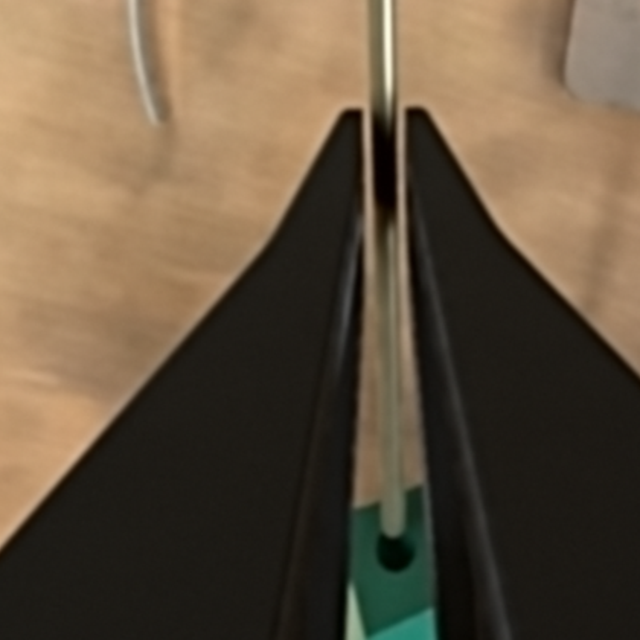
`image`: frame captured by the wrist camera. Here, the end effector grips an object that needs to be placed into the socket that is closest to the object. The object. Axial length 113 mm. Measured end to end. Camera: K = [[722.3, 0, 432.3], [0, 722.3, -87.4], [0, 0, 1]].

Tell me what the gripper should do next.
Tilt the object's tail end 2.5° to the near side, pivoting on its leading end. Move the object 1.7 mm to the near side. Then guide it straight in.

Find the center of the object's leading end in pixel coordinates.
[393, 526]

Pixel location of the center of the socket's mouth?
[396, 547]

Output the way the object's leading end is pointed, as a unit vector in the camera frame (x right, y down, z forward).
[0.01, 0.97, 0.23]

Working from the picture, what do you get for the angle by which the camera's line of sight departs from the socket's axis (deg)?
32.7

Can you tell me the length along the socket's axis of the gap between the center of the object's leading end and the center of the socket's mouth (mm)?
2.5

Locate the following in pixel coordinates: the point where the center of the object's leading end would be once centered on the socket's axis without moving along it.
[395, 537]

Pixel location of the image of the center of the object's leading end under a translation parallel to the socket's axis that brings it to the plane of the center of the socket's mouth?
[393, 537]
